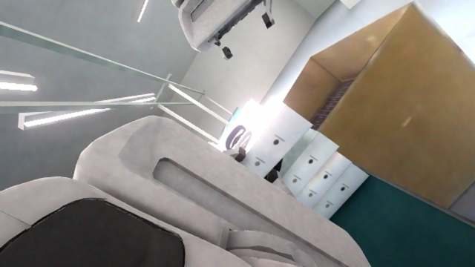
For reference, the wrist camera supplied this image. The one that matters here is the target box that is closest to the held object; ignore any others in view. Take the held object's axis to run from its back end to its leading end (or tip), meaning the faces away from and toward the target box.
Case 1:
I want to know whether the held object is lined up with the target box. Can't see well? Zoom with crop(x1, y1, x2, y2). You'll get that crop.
crop(150, 40, 370, 260)
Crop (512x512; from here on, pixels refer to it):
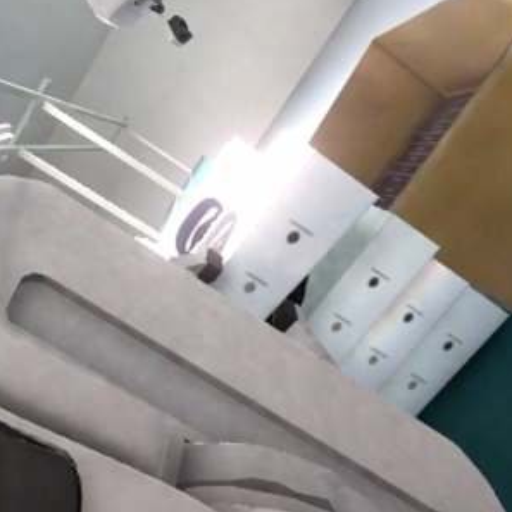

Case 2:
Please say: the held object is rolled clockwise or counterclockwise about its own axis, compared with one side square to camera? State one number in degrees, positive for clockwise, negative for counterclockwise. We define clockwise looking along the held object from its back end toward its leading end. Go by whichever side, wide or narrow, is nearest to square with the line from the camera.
24

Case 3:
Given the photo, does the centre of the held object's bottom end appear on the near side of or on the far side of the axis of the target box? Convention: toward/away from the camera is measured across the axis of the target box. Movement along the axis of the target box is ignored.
Near side

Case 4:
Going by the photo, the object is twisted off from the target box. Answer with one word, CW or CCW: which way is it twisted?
CW

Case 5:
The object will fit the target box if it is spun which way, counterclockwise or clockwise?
counterclockwise

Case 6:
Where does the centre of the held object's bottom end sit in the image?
(254,281)

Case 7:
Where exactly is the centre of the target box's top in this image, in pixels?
(279,297)

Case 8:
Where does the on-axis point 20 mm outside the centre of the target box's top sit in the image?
(255,282)

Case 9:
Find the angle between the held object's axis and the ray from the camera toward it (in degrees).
68

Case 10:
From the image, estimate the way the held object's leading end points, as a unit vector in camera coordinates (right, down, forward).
[0.83, 0.54, 0.15]

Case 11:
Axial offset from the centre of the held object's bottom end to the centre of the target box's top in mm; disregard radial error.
28 mm

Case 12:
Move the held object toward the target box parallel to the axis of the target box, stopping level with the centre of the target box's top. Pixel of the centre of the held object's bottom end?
(291,304)

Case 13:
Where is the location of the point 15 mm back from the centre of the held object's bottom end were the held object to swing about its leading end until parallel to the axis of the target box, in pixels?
(234,269)
